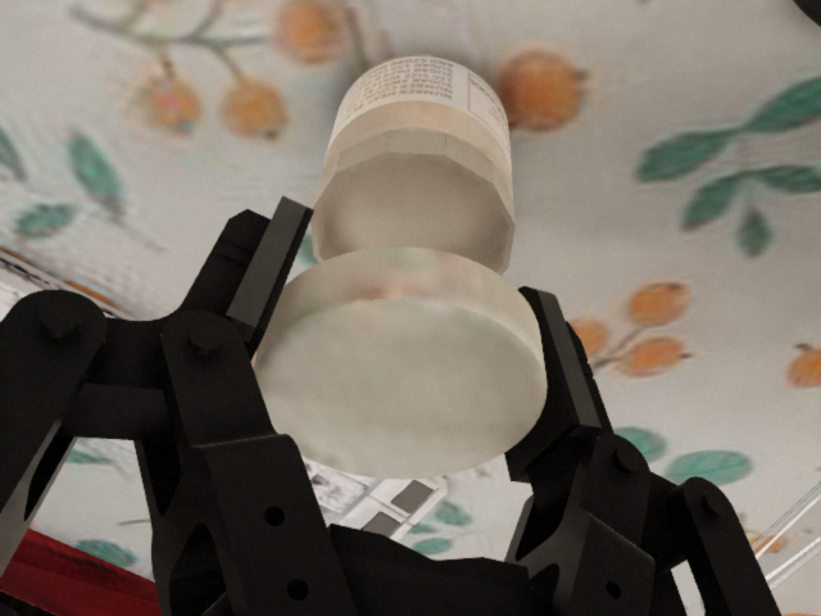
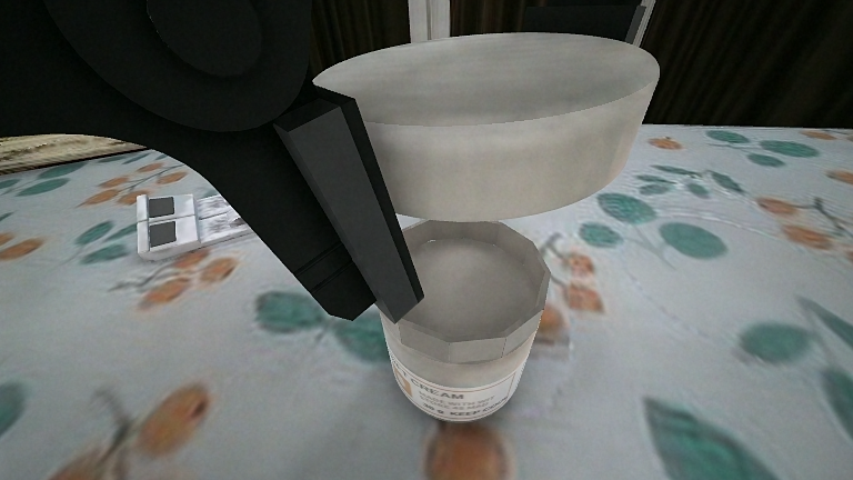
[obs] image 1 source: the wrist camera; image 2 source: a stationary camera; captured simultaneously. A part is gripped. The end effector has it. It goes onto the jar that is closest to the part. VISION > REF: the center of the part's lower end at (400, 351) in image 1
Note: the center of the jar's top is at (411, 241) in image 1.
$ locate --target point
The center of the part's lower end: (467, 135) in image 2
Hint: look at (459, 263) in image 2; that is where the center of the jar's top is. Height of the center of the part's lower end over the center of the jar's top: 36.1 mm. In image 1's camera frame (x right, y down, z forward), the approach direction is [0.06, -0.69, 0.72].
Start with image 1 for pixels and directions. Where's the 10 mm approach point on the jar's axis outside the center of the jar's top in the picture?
(408, 268)

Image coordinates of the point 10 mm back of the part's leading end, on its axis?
(399, 391)

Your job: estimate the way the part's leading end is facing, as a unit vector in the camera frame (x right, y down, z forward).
[0.00, -0.71, 0.70]

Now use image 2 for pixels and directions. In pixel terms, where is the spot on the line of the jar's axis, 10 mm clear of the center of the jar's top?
(460, 236)

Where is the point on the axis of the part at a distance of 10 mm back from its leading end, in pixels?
(468, 79)

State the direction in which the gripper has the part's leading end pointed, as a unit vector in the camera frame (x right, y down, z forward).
[0.09, 0.73, 0.67]

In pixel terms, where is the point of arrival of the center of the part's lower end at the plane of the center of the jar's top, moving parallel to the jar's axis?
(461, 264)

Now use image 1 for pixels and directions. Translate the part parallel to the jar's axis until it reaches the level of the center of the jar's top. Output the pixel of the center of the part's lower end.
(411, 238)

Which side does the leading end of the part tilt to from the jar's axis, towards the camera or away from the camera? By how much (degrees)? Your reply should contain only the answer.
Towards, 1 deg

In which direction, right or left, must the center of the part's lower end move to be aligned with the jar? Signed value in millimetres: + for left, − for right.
0

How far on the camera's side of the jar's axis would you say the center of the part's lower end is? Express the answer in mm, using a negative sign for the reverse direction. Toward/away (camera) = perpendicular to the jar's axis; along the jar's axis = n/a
1

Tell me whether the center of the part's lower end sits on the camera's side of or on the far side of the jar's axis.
Camera's side

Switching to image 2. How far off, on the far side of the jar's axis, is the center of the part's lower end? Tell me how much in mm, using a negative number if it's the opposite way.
0

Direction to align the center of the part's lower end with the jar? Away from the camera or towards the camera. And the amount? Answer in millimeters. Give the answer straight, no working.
0 mm
